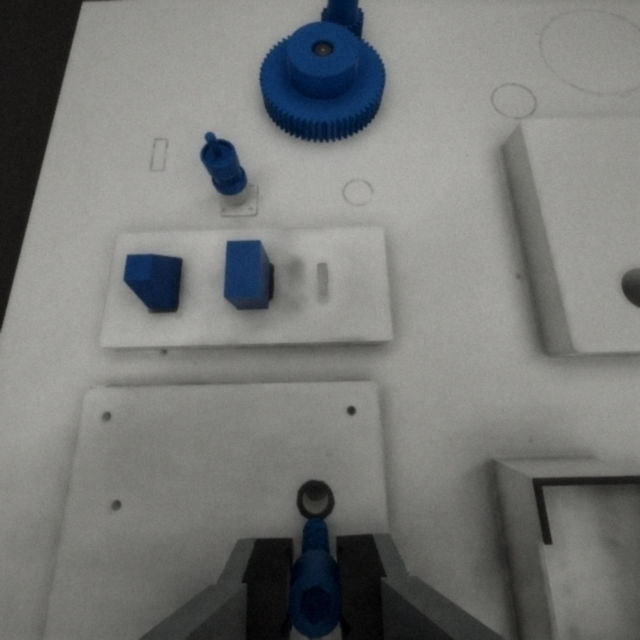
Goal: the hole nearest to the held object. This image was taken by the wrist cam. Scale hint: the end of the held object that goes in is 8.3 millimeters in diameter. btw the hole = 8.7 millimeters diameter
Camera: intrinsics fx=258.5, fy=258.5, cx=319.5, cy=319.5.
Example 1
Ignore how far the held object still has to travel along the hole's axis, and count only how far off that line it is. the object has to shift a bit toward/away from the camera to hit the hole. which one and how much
toward, 8.5 mm
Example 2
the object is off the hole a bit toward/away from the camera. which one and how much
away, 8.5 mm
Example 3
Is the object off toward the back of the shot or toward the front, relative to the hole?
Toward the back
